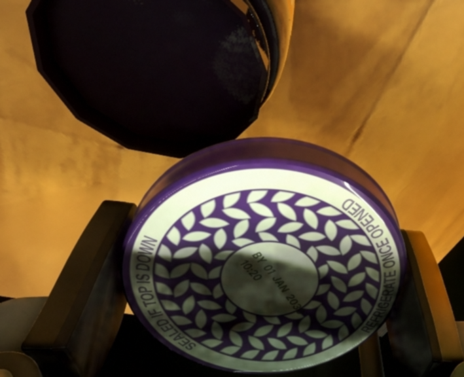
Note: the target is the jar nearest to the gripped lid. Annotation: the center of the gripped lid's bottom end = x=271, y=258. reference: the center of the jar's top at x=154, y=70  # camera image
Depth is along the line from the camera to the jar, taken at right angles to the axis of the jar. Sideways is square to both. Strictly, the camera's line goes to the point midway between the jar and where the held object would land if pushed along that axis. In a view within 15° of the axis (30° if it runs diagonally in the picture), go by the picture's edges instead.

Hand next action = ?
Tilt the gripped lid's back end 2° right and 13° to the far side, pivoting on its leading end. Move the gripped lid 40.4 mm left and 17.8 mm to the near side. Then guide it straight on.
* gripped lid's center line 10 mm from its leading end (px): x=270, y=285
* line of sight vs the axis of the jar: 32°
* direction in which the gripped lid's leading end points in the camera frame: [-0.11, -0.50, 0.86]

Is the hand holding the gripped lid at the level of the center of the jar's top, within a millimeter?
no
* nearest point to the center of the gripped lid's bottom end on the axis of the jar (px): x=98, y=165
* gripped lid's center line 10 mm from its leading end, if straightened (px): x=269, y=292
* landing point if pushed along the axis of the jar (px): x=278, y=159
